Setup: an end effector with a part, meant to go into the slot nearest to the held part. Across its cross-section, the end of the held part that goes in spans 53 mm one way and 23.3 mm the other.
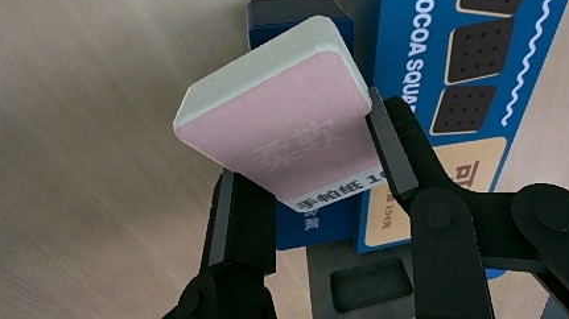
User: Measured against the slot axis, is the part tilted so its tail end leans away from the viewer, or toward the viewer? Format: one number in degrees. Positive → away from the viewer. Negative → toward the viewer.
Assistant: -15
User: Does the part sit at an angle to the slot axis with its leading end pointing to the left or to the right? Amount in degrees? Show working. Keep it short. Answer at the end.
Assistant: Leading end at (348, 175)
50 mm back along its center line: (293, 110)
If it were straight, that would be at (345, 81)
The difference has a component of 48.1 px to the left
At about 2.71 px/mm, that's 48.1 / 2.71 = 17.7 mm
Its tail end leans asin(17.7 / 50) = 21° that way, so its leading end points to the right
Answer: 21° right
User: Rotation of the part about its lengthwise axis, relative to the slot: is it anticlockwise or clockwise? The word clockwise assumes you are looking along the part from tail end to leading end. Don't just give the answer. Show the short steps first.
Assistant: Across its leading end, its midline runs from (302, 193) to (398, 156)
Matched to the slot, that would run from (302, 198) to (396, 152)
So it's rolled about 5° clockwise
Answer: clockwise
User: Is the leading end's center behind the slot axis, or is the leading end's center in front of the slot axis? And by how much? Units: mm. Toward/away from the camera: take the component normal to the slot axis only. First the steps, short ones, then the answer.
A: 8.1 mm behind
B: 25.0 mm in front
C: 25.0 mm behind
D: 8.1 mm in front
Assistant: Leading end at (348, 175), slot at (370, 283)
Gap along the axis ≈ 110.9 mm
Pushed straight in, it lands at (353, 295)
Its miss has a component of 13.9 px toward the viewer
Scale that way ≈ 1.72 px/mm
Offset = 13.9 / 1.72 = 8.1 mm
Answer: D
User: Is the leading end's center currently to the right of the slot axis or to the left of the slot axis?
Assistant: left
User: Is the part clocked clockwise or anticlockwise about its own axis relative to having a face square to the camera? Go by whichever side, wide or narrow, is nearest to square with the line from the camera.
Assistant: clockwise
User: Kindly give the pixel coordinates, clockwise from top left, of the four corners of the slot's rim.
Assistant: (328, 272), (400, 255), (415, 293), (334, 315)
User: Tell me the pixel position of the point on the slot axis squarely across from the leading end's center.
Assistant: (372, 163)
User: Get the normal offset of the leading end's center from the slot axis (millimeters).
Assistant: 13.9
